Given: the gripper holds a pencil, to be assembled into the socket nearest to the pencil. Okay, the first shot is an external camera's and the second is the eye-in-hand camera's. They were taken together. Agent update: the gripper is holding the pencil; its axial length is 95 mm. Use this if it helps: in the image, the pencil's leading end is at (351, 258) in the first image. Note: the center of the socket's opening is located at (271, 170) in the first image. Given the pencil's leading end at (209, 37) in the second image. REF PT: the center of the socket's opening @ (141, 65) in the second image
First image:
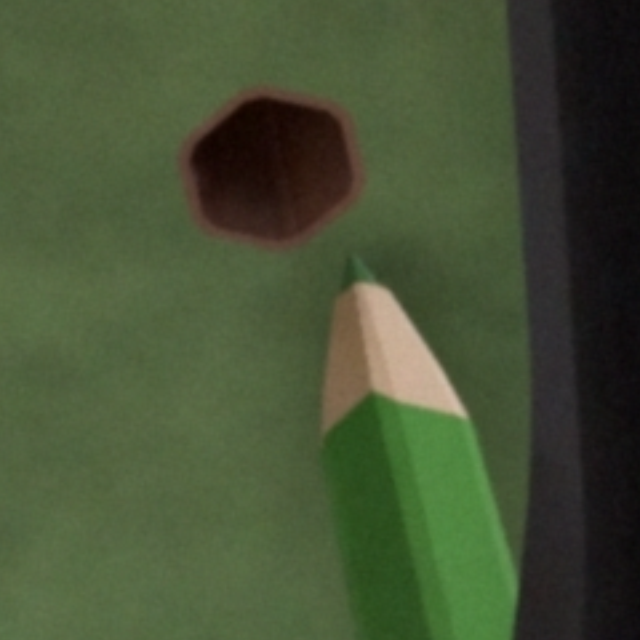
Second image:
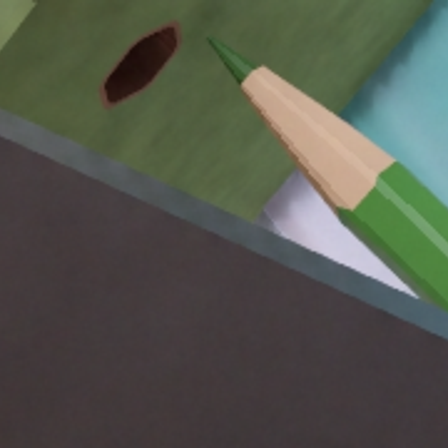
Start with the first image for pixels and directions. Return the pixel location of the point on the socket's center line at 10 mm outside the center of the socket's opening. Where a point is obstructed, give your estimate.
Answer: (290, 264)
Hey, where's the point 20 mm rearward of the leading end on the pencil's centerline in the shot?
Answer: (401, 463)
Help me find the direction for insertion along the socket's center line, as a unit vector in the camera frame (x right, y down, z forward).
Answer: [0.07, -0.54, 0.84]
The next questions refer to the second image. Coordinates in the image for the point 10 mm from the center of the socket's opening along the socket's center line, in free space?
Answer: (226, 143)
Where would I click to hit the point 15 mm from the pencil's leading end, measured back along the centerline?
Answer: (331, 154)
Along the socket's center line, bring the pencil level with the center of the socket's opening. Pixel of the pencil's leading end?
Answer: (192, 21)
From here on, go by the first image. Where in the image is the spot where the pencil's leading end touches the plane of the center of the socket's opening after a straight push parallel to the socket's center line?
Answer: (347, 239)
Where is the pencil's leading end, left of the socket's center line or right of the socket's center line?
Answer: right
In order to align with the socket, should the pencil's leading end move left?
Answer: yes
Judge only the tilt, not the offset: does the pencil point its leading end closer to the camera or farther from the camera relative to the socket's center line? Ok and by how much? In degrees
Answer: 1.2° farther
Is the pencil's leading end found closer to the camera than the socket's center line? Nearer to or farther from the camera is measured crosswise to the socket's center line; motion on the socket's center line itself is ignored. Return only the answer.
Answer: no
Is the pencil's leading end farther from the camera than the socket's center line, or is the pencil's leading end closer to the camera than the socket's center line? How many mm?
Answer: 5.4 mm farther
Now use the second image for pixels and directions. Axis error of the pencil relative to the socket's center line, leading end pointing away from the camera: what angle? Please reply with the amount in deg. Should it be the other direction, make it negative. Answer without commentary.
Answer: 1.0
